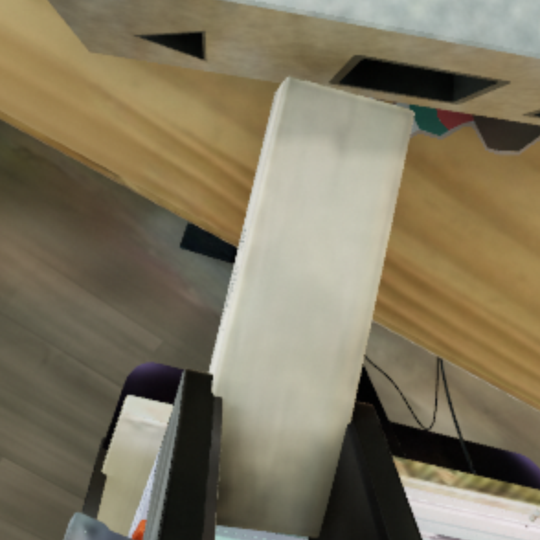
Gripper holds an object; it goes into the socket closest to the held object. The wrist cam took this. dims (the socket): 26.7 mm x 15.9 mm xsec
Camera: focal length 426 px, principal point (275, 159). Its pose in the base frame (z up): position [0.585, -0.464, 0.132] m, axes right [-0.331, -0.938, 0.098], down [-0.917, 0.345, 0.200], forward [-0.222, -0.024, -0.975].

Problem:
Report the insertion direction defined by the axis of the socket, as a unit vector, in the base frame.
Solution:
[0.84, -0.46, -0.31]
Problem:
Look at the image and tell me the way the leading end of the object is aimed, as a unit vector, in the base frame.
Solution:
[0.80, -0.55, -0.25]
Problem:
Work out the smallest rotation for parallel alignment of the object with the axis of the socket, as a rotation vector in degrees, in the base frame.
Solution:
[3, 2, 6]
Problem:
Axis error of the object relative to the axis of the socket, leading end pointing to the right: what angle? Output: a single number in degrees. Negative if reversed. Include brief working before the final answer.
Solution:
Leading end at (341, 99)
50 mm back along its center line: (283, 360)
If it were straight, that would be at (313, 369)
The difference has a component of 31.4 px to the left
At about 5.52 px/mm, that's 31.4 / 5.52 = 5.7 mm
Its rear end leans asin(5.7 / 50) = 7° that way, so its leading end points to the right
Final answer: 7
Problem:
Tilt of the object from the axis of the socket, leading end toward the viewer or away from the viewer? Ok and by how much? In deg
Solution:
toward, 1°
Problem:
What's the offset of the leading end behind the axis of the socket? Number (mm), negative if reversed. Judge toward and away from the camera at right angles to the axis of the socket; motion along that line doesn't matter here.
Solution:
-5.5
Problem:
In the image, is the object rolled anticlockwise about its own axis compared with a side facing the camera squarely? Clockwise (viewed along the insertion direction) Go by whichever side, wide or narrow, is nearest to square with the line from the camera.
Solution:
no
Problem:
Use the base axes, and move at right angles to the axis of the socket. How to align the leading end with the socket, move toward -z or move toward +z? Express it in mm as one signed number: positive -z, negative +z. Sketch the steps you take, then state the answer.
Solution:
Move to the right ≈ 13.4 mm, along [-0.36, -0.88, 0.33]
Move away from the viewer ≈ 5.5 mm, along [-0.42, -0.16, -0.89]
z: 13.4 × 0.33 + 5.5 × -0.89 = -0.5 mm
Final answer: 0.5
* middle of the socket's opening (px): (413, 82)
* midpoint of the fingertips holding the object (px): (263, 429)
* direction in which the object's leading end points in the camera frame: [0.23, -0.97, 0.08]
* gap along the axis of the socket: 6.0 mm
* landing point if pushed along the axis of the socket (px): (344, 70)
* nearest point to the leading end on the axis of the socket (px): (410, 111)
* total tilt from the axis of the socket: 7°
